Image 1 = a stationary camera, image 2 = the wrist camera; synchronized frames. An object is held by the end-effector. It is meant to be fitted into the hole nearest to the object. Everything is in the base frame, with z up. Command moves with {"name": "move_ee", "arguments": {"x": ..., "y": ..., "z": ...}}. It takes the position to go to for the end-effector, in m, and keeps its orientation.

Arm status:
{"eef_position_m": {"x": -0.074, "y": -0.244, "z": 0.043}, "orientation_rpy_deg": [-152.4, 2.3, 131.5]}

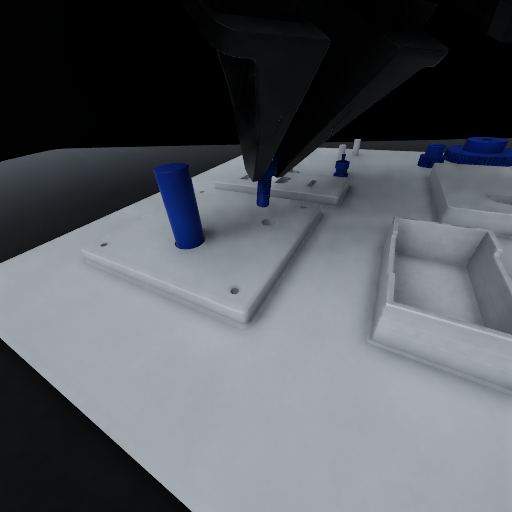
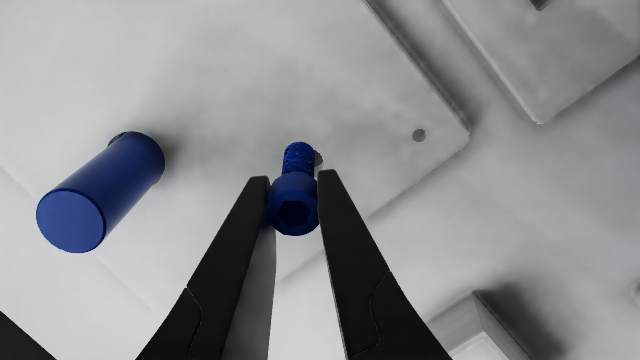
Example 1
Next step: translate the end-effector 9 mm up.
{"name": "move_ee", "arguments": {"x": -0.074, "y": -0.244, "z": 0.052}}
